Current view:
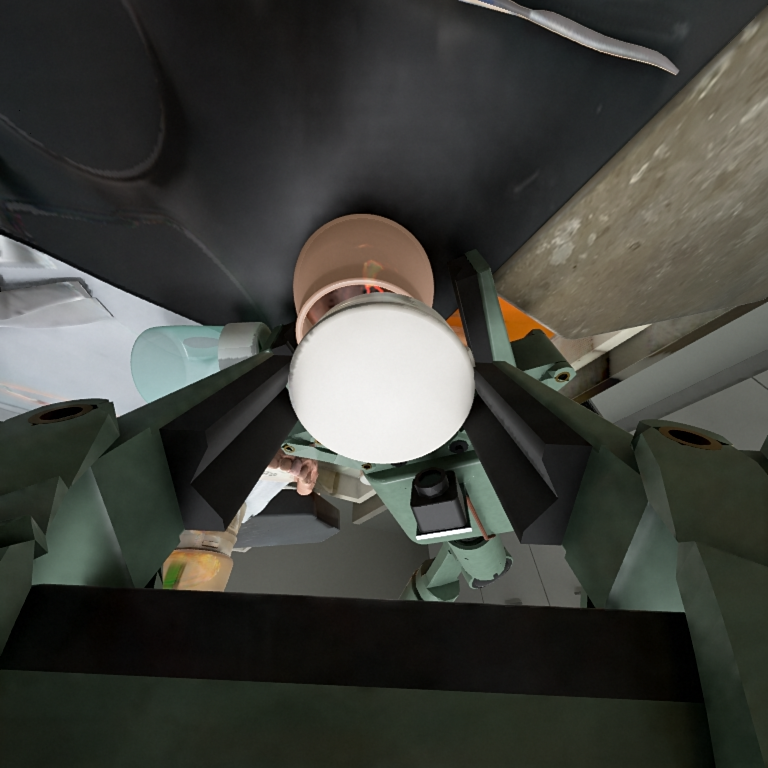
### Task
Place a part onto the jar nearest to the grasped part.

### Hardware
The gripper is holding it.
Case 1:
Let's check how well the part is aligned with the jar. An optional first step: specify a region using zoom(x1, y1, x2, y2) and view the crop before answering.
zoom(310, 200, 590, 480)
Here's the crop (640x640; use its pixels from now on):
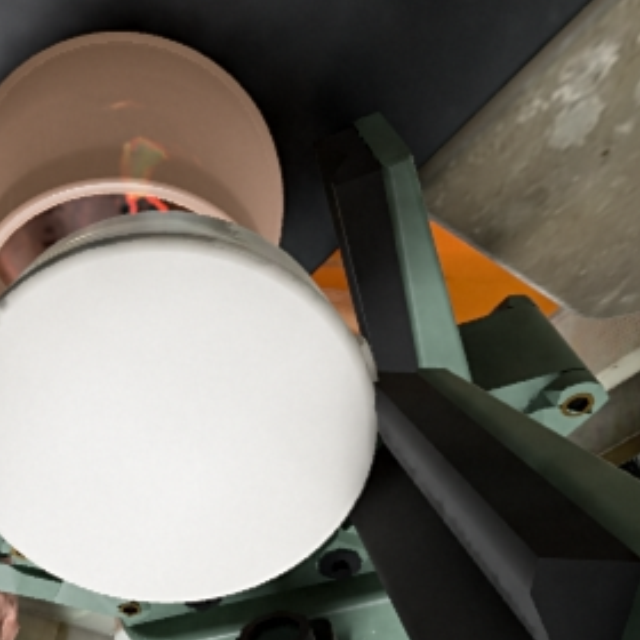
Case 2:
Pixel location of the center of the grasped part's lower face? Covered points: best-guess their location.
[165, 390]
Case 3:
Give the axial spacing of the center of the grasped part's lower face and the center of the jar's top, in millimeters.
10.6 mm
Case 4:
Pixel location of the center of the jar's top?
[122, 323]
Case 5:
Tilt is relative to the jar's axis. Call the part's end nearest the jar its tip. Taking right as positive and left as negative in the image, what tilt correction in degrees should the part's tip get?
-3°
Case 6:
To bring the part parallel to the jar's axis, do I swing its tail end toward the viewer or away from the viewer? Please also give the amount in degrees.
away, 16°
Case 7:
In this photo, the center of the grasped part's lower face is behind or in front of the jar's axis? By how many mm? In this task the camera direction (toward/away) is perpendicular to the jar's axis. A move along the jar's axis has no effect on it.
behind, 5.3 mm
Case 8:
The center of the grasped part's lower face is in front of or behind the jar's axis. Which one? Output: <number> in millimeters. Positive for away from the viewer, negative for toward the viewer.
5.3
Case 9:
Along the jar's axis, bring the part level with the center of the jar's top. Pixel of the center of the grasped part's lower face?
[163, 348]
